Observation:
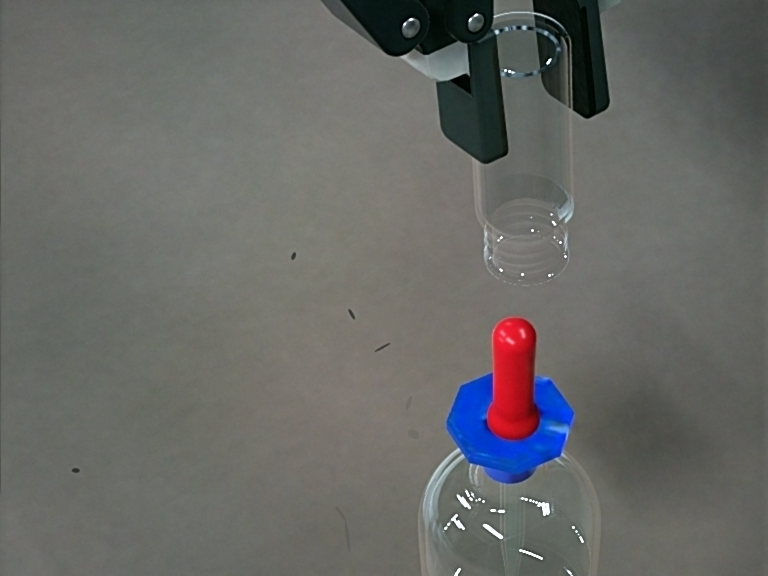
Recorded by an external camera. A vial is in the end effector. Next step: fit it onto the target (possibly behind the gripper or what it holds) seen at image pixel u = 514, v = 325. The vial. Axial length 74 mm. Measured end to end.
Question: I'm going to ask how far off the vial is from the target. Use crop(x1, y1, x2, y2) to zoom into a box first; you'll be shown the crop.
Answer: crop(430, 130, 700, 400)
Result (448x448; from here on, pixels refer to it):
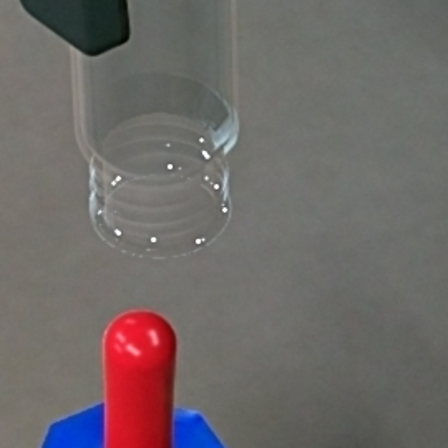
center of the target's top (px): [140, 325]
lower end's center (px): [160, 213]
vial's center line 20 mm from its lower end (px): [156, 120]
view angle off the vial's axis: 49°
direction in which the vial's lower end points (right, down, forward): [0.07, 0.74, 0.67]
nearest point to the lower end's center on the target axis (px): [141, 189]
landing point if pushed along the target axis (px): [158, 349]

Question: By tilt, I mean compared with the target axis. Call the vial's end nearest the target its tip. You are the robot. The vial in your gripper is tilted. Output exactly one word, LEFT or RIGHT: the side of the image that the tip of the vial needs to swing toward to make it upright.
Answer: LEFT

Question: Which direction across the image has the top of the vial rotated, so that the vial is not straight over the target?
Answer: Left

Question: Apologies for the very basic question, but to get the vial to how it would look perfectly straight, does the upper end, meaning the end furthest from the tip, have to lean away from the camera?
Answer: No

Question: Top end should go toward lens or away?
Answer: toward

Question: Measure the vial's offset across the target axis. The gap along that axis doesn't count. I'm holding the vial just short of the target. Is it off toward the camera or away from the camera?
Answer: It's off toward the camera.

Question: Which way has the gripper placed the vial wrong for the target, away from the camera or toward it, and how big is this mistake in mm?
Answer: Toward the camera, 5 mm.
